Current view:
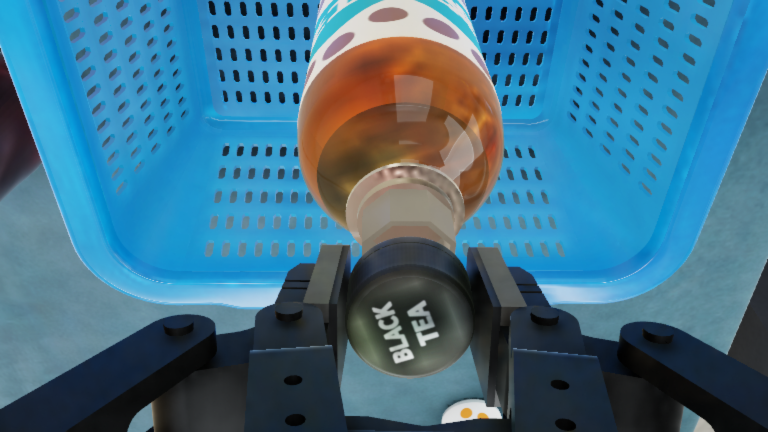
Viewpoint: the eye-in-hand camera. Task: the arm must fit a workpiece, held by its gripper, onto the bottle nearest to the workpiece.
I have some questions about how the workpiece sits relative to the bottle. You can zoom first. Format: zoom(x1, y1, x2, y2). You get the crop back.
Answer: zoom(330, 200, 530, 400)
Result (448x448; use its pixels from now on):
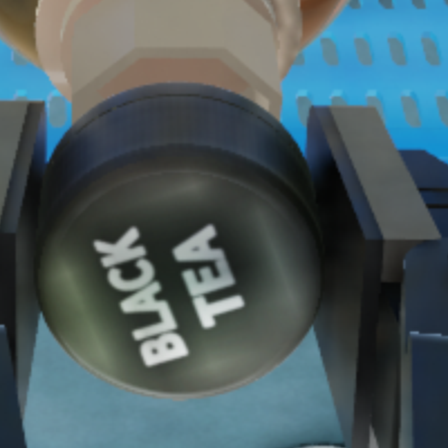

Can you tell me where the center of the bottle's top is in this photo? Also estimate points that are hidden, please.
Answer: (174, 129)

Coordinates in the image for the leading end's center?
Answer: (176, 205)

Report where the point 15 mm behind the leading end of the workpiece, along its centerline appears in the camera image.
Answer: (179, 278)

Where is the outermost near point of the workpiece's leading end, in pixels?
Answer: (168, 80)

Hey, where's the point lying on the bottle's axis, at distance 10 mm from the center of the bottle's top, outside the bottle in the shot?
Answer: (178, 192)

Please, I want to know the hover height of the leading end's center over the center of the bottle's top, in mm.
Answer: 6 mm

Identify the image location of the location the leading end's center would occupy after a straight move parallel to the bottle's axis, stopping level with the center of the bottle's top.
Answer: (174, 166)

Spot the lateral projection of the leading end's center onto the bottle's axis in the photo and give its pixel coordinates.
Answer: (177, 168)

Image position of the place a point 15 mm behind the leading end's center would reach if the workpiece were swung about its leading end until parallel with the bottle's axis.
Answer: (183, 309)

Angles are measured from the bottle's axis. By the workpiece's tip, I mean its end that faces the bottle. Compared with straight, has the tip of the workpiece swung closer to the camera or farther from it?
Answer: farther

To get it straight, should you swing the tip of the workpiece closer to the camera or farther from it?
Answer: closer

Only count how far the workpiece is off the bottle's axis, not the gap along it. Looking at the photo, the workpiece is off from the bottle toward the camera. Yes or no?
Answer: No

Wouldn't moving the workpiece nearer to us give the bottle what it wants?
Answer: Yes

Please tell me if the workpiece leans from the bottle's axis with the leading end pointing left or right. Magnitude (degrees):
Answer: Right, 1°

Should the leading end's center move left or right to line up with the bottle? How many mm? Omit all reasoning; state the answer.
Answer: 0 mm

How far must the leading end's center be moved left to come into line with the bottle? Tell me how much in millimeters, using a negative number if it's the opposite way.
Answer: 0
